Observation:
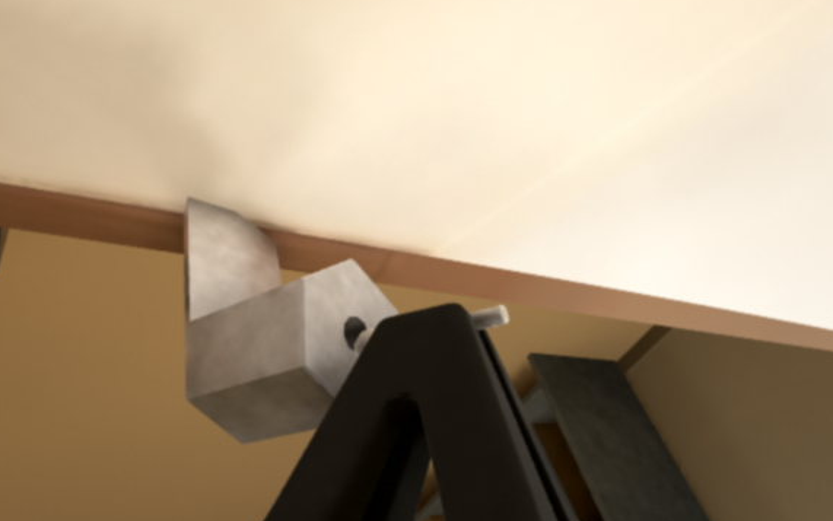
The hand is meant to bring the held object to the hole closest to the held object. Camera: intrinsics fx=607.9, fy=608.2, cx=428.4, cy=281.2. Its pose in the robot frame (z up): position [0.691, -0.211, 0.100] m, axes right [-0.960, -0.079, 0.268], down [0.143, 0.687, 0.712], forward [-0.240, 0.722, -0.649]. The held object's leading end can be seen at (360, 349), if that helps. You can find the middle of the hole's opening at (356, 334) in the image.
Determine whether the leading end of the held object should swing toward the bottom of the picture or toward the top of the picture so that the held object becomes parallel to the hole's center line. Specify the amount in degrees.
Down, 2°
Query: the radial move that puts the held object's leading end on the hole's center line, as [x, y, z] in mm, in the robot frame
[-2.6, 0.7, -4.1]
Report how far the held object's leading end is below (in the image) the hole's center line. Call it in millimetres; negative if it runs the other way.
2.6
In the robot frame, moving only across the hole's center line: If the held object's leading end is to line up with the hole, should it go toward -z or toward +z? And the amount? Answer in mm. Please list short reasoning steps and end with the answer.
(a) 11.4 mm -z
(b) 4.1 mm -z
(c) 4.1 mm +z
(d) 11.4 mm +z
Move toward the bottom of the picture ≈ -2.6 mm, along [-0.12, 0.59, 0.80]
Move away from the viewer ≈ 4.2 mm, along [-0.70, 0.52, -0.49]
z: -2.6 × 0.8 + 4.2 × -0.49 = -4.1 mm
Answer: b
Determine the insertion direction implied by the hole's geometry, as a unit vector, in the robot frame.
[0.70, 0.62, -0.35]
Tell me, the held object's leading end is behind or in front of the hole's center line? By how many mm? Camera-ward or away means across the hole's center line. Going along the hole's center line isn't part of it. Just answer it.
In front, 4.2 mm
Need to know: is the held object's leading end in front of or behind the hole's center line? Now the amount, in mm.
In front, 4.2 mm
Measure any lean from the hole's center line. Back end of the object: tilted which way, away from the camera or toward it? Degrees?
Away from the camera, 4°
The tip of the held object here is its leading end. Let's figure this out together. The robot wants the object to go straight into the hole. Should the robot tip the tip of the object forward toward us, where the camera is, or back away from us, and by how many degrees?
Back away from us, 4 degrees.
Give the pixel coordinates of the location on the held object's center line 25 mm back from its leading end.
(499, 316)
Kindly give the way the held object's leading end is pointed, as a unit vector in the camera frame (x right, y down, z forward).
[-0.86, 0.24, 0.44]
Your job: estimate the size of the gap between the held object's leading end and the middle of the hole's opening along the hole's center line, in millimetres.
3.2 mm
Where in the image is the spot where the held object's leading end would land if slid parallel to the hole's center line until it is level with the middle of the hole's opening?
(345, 353)
